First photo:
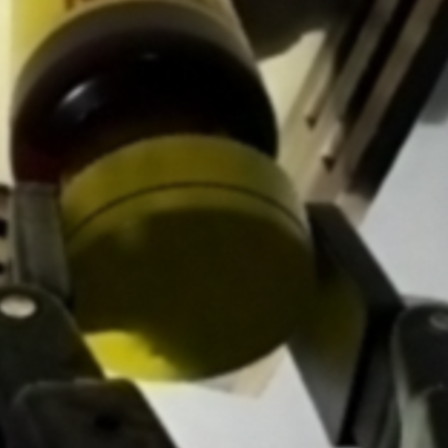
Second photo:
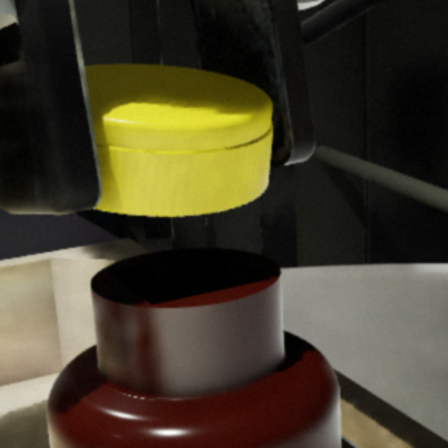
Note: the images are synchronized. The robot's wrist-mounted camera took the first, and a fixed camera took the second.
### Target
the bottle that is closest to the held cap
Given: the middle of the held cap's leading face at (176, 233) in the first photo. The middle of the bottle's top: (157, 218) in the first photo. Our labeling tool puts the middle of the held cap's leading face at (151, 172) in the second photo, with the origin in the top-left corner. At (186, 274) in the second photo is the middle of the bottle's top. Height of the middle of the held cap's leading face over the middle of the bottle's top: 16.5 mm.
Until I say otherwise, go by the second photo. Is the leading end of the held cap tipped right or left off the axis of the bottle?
left

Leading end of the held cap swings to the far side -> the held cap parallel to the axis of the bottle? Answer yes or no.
no

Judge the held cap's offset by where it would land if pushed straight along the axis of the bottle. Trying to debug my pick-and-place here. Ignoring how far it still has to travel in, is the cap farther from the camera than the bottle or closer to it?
Farther

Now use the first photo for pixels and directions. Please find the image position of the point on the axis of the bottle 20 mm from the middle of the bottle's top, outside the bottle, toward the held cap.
(169, 290)

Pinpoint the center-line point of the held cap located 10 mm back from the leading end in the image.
(183, 281)

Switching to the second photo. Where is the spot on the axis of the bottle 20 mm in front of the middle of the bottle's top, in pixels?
(178, 157)

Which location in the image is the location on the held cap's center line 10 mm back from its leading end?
(153, 115)

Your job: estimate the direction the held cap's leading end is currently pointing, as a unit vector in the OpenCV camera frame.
[-0.08, 0.92, 0.39]

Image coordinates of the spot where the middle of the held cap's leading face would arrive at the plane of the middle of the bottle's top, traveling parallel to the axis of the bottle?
(158, 264)

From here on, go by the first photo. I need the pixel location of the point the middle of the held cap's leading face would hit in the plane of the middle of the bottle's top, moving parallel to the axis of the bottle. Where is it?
(165, 176)
